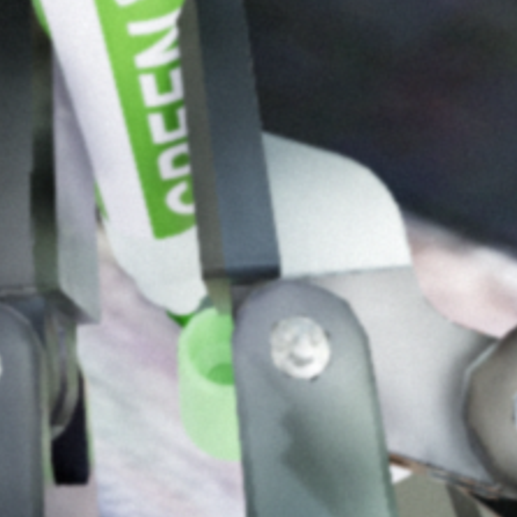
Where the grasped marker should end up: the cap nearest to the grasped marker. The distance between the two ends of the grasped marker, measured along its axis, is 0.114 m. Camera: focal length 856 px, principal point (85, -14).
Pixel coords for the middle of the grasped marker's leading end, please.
(183, 314)
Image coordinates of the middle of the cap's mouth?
(225, 348)
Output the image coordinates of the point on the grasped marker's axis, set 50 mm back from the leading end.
(134, 109)
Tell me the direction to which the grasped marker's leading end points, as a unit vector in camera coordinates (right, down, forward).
[0.20, 0.76, 0.61]
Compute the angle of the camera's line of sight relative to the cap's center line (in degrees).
30 deg
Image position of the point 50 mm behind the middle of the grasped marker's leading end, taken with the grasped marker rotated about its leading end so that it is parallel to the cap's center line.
(163, 98)
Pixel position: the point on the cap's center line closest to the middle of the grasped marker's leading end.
(223, 298)
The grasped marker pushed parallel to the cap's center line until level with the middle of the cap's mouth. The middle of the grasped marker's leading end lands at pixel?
(187, 364)
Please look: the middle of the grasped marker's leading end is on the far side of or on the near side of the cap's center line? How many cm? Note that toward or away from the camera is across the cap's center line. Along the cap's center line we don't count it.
Near side, 0.28 cm
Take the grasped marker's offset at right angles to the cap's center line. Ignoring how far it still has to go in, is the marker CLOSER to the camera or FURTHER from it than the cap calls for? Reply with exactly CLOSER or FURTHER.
CLOSER
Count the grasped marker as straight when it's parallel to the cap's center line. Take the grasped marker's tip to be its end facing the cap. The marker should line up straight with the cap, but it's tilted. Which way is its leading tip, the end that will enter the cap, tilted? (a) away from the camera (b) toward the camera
a
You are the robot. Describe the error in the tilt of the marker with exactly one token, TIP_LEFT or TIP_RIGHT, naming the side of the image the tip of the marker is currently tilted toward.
TIP_RIGHT
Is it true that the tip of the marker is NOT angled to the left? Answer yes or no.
yes
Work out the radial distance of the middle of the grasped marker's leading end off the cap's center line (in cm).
0.74 cm
